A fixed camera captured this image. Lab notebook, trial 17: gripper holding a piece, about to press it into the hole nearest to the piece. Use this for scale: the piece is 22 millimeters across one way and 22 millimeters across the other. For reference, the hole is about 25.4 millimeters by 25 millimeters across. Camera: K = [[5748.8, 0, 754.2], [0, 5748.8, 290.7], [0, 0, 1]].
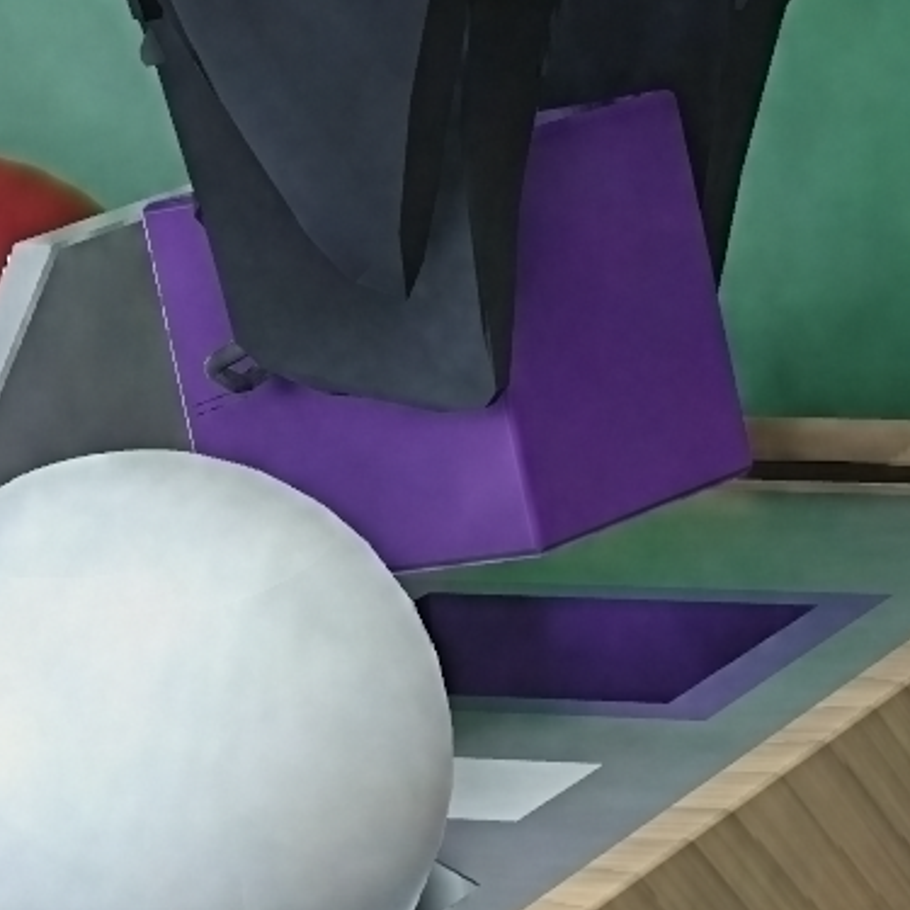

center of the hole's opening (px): [543, 645]
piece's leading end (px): [492, 534]
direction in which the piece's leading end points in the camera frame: [0.20, 0.98, 0.08]
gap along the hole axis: 9.2 mm
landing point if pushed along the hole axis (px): [501, 696]
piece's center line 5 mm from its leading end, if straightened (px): [487, 445]

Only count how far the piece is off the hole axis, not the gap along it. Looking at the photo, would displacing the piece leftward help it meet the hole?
No

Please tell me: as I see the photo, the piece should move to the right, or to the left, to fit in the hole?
To the right

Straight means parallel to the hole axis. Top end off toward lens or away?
away

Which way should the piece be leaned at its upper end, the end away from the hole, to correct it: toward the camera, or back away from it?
Toward the camera

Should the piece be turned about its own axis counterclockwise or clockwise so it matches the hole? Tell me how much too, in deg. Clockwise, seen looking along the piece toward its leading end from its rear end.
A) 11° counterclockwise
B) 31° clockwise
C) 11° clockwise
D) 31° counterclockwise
A

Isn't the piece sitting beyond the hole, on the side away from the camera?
No

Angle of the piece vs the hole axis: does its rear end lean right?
no

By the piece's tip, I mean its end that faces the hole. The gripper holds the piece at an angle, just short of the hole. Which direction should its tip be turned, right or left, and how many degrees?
Left, 9 degrees

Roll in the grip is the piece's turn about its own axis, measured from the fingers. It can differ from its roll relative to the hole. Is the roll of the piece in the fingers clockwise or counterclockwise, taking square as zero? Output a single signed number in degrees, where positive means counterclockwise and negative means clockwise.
-7
